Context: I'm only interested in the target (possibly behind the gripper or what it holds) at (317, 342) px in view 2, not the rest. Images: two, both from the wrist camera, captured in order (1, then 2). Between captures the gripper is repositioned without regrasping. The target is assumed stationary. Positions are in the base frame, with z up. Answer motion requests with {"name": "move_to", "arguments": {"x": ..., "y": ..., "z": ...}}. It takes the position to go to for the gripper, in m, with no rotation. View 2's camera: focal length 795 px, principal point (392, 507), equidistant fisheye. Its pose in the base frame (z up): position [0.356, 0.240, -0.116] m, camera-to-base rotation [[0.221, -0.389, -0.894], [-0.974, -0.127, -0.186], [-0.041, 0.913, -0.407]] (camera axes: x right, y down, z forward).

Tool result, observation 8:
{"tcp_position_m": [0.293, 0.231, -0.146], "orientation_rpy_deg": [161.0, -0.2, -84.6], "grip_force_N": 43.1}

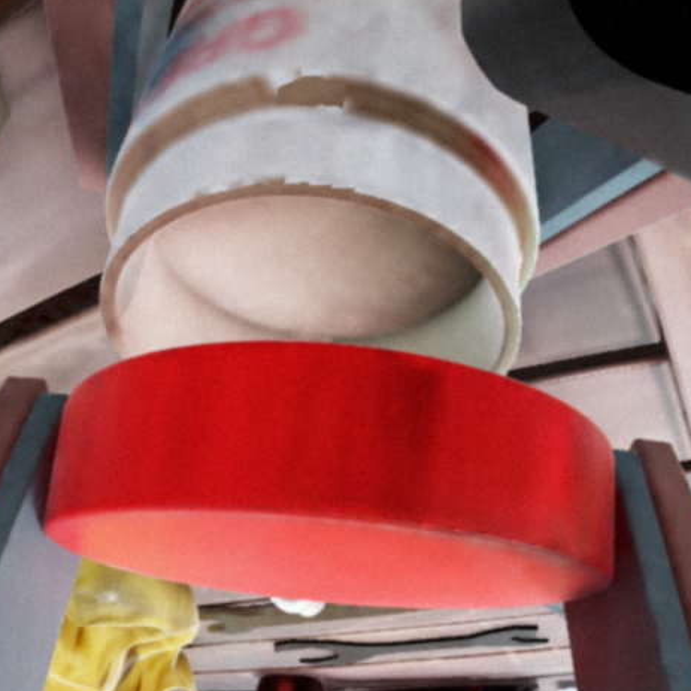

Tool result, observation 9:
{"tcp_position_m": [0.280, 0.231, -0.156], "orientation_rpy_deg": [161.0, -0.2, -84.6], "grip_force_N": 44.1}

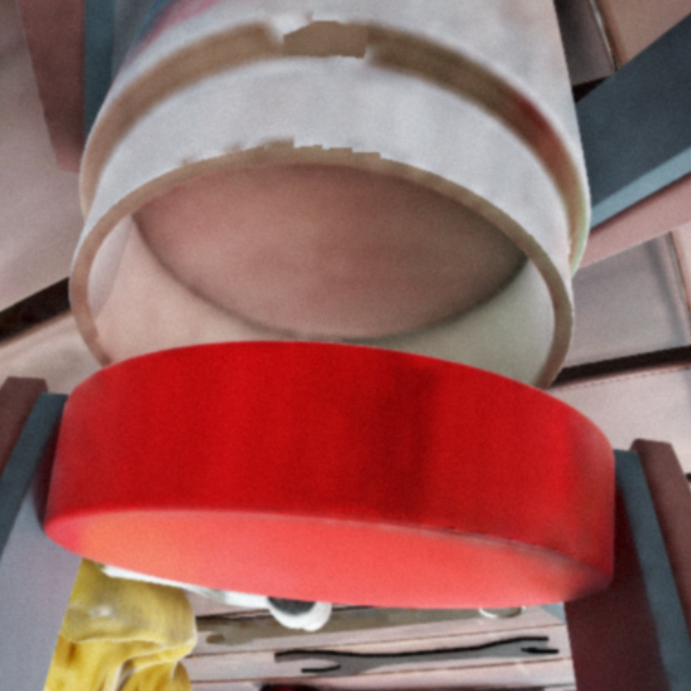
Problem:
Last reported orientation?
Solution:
[161.0, -0.2, -84.6]
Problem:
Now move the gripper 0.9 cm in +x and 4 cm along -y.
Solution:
{"name": "move_to", "arguments": {"x": 0.289, "y": 0.191, "z": -0.156}}
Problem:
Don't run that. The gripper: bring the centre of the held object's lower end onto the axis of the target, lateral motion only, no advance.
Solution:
{"name": "move_to", "arguments": {"x": 0.287, "y": 0.235, "z": -0.156}}
